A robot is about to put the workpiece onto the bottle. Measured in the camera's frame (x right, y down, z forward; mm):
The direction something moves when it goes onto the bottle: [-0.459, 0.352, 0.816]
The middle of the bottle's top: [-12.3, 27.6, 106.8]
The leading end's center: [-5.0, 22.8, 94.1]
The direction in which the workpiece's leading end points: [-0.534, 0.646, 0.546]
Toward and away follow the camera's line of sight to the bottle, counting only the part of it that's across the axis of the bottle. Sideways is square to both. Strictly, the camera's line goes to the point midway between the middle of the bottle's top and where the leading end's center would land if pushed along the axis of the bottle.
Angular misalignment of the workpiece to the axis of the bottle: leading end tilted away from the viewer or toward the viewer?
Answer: toward
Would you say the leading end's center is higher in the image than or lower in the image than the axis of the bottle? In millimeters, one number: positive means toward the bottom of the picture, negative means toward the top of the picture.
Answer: 1
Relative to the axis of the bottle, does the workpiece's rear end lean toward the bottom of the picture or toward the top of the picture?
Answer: up
